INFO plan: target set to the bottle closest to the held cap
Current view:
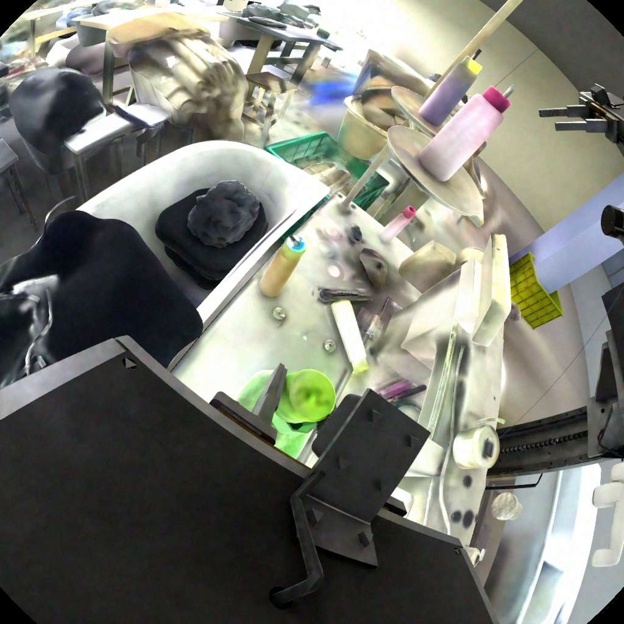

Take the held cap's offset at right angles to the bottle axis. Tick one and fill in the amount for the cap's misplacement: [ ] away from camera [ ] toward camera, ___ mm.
Toward camera, 3.9 mm

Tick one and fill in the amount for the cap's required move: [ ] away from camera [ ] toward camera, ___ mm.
Away from camera, 3.9 mm

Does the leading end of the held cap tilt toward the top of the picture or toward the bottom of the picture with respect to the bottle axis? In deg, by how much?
Up, 1.1°

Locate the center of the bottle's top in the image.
(302, 413)

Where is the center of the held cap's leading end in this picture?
(293, 397)

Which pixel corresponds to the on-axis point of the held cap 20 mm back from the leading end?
(304, 393)

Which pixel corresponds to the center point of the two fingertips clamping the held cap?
(303, 390)

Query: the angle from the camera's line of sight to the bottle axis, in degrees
23.2°

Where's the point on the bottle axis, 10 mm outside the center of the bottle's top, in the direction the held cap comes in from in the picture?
(308, 411)

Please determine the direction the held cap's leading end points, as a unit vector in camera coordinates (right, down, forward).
[-0.40, 0.39, 0.83]

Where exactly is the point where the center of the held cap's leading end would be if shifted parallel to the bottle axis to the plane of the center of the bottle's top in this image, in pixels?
(292, 398)

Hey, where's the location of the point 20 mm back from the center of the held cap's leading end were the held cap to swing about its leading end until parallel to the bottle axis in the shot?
(304, 393)
